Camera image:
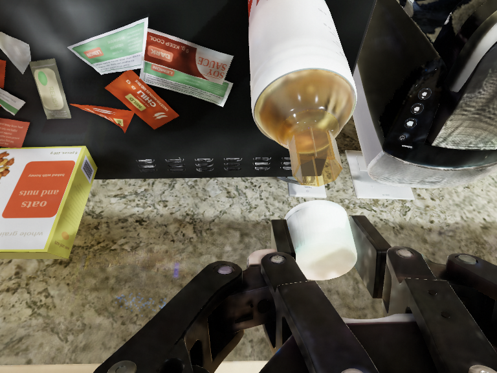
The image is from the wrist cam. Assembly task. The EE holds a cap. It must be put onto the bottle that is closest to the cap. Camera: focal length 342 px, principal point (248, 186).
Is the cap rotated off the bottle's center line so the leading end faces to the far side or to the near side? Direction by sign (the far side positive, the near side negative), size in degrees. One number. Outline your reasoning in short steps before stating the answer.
If it were straight, the cap would be seen about 60° from end-on
It's seen about 50° from end-on
Its back end leans 60 - 50 = 10° to the near side, so its leading end points to the far side
Answer: +10

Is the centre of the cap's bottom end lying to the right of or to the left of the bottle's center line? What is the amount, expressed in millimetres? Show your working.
Leading end at (315, 221), bottle at (317, 172)
Gap along the axis ≈ 28.4 mm
Pushed straight on, it lands at (307, 176)
Its miss has a component of 10.7 px left
Scale that way ≈ 1.87 px/mm
Offset = 10.7 / 1.87 = 5.7 mm
Answer: Left, 5.7 mm

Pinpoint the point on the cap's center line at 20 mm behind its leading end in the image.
(319, 254)

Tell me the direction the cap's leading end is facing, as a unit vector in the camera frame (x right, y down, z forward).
[0.03, -0.69, 0.73]

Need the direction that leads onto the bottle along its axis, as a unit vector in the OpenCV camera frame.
[-0.04, -0.80, 0.60]

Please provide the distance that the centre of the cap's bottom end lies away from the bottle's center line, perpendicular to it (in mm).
6.1 mm
